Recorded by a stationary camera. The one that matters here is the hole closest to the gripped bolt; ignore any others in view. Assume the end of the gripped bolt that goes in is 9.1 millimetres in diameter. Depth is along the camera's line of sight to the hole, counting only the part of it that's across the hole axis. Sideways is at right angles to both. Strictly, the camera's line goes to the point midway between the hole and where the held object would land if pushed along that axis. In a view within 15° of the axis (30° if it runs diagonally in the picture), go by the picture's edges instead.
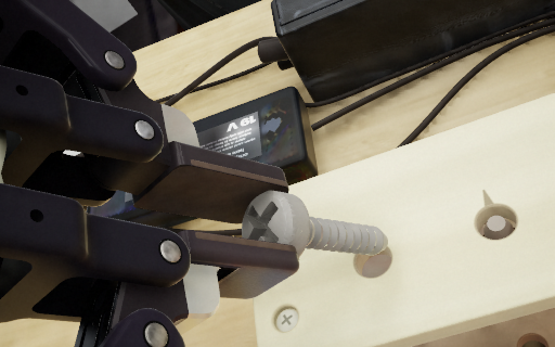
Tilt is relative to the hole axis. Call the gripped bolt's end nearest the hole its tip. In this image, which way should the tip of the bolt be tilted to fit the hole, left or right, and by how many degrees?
Left, 30 degrees

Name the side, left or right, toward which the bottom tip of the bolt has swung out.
right

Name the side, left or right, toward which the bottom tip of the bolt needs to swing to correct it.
left

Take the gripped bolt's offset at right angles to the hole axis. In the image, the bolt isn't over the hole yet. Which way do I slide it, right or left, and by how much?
Left, 5 mm

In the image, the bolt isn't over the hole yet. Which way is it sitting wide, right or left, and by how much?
Right, 5 mm

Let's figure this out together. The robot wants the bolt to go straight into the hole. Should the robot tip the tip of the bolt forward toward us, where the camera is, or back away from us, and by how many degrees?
Forward toward us, 6 degrees.
